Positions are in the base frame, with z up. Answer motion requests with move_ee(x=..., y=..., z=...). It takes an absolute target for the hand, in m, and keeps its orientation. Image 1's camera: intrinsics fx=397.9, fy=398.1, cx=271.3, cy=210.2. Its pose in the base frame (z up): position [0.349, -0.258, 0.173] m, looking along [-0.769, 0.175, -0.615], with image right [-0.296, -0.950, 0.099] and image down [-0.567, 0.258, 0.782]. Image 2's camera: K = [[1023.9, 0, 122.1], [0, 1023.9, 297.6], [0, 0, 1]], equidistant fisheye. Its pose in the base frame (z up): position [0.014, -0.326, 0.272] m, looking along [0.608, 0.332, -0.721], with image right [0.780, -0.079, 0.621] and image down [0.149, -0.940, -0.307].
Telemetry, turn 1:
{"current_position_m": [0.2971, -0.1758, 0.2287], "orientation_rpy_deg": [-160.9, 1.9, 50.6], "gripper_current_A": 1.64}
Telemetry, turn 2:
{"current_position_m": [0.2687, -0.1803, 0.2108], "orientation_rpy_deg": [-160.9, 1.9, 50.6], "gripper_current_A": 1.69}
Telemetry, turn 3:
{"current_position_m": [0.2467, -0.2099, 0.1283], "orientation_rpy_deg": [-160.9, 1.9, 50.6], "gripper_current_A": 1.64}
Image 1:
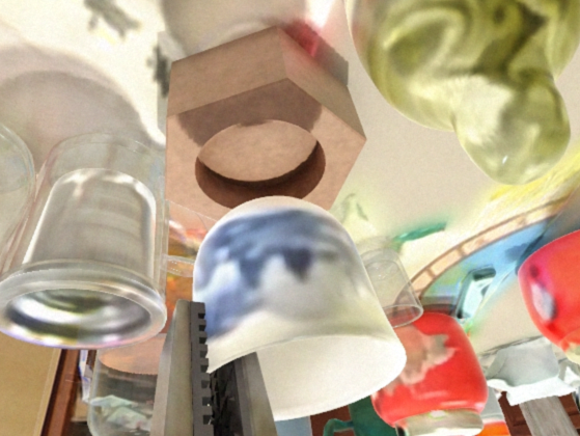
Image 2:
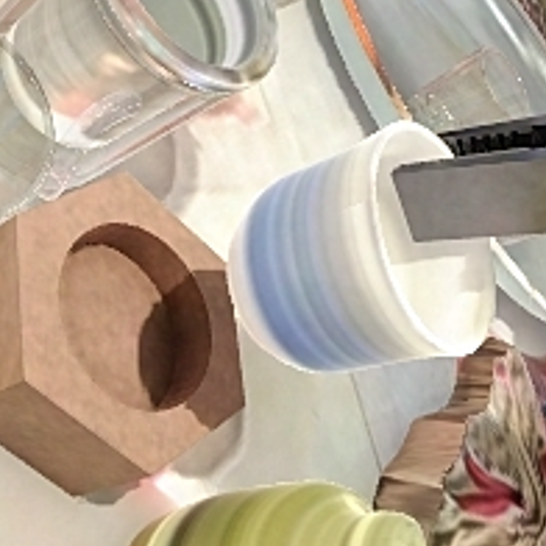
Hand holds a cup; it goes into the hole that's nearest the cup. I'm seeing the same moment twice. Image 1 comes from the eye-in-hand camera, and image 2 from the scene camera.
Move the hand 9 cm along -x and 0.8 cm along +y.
move_ee(x=0.1567, y=-0.2019, z=0.1283)
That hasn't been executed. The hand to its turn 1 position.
move_ee(x=0.2971, y=-0.1758, z=0.2287)
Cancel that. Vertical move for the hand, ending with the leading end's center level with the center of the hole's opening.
move_ee(x=0.2467, y=-0.2099, z=0.0834)
